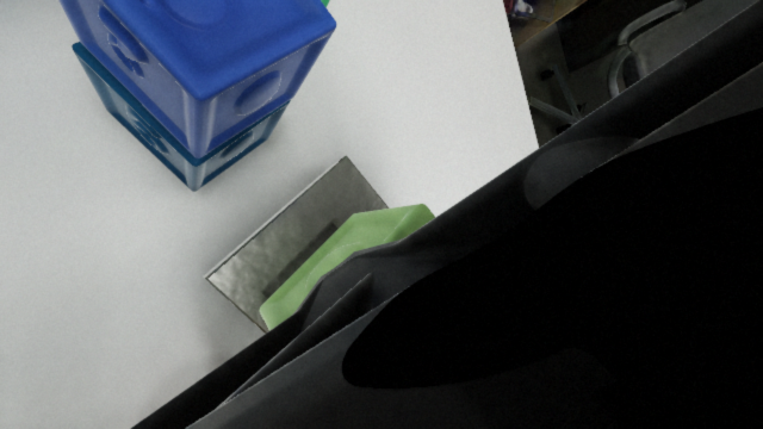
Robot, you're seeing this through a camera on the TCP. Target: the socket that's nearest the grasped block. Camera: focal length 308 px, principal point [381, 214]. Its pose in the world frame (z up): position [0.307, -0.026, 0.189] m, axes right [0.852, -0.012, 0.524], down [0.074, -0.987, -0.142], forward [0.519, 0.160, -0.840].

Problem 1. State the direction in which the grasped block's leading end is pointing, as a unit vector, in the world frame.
[0.07, 0.10, -0.99]
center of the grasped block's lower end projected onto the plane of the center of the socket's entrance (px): [321, 293]

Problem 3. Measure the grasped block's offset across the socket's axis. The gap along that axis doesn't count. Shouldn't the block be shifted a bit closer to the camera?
No

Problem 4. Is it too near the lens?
Yes

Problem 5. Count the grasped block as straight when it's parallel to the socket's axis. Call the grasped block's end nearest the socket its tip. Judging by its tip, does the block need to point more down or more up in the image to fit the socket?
down
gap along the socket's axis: 37.4 mm

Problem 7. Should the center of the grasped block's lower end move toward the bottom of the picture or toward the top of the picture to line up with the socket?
up

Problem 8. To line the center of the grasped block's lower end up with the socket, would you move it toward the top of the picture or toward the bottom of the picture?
up

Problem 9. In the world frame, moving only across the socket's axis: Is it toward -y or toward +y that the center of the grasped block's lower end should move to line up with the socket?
+y
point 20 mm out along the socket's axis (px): [352, 288]

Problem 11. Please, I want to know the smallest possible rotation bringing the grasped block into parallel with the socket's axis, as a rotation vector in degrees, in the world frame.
[-6, 4, 0]
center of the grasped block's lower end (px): [352, 299]

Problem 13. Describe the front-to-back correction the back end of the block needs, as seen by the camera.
Leaning away from the camera

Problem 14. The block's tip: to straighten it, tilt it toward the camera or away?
Toward, by 3°.
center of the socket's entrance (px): [335, 286]
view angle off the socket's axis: 24°
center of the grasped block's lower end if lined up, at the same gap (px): [369, 290]
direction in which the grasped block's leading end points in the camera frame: [-0.46, 0.05, 0.88]
